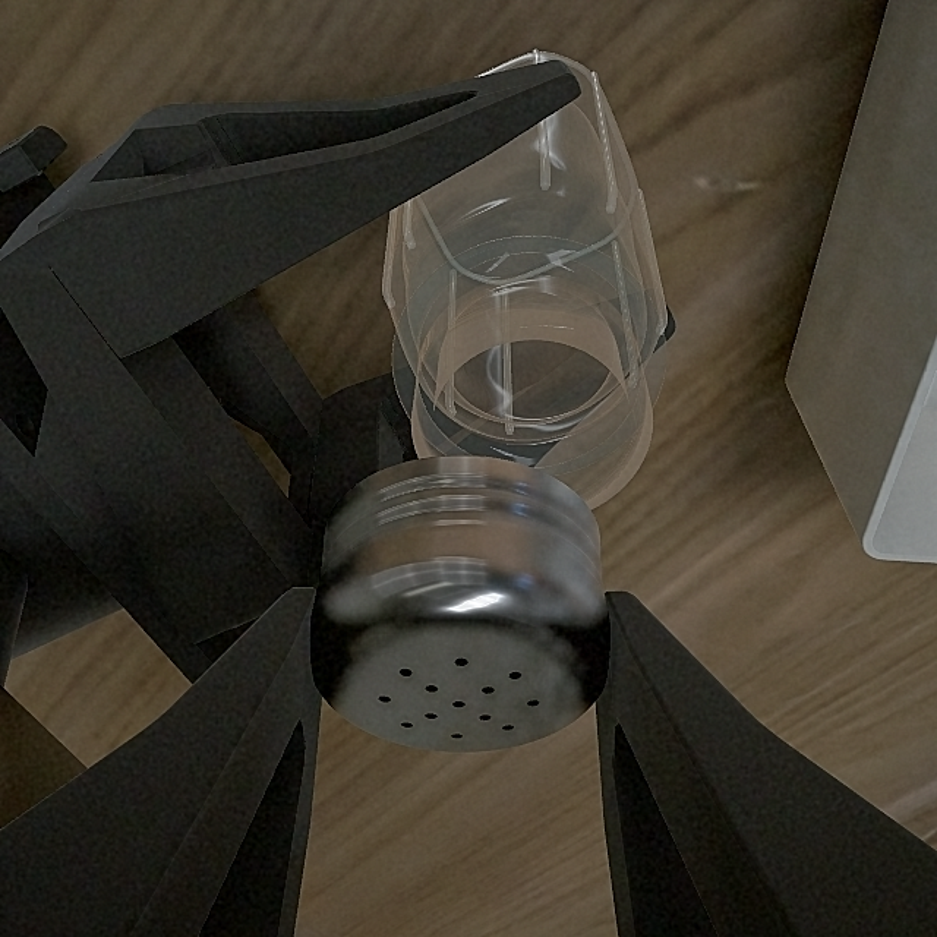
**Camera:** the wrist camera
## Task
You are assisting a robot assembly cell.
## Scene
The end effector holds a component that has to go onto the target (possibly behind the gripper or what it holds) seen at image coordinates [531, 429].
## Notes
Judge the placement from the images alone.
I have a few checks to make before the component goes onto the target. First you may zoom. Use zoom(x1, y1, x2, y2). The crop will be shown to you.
zoom(220, 240, 780, 800)
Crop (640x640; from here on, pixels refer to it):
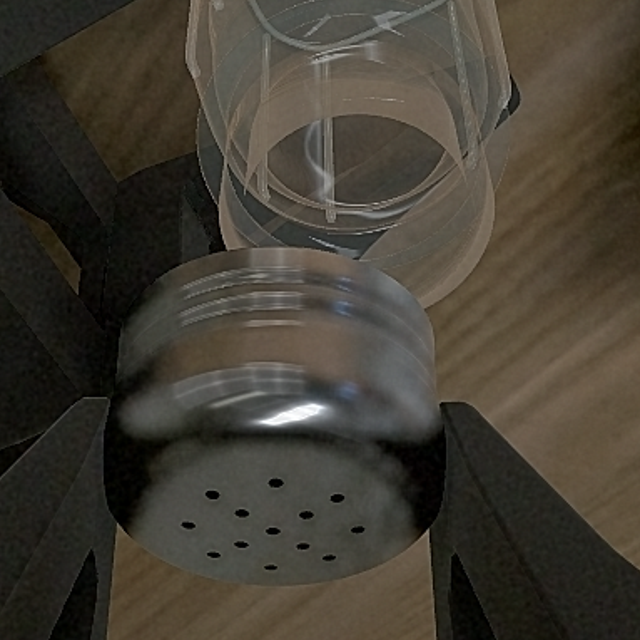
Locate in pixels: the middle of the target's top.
(356, 216)
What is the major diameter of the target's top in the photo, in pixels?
275 px
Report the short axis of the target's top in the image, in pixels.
230 px
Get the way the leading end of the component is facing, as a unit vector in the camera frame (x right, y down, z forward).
[0.01, -0.74, 0.67]
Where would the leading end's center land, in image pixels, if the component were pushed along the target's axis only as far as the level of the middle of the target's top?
(279, 291)
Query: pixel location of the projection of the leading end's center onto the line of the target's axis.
(358, 273)
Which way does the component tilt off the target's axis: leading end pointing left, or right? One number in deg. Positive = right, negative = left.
-0.8
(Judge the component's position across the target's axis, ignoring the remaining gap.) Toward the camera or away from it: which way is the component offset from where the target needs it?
Away
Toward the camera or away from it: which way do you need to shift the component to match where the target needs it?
Toward
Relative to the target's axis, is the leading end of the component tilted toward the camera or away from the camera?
Toward
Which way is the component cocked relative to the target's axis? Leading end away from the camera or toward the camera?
Toward
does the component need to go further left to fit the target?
no
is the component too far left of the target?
yes
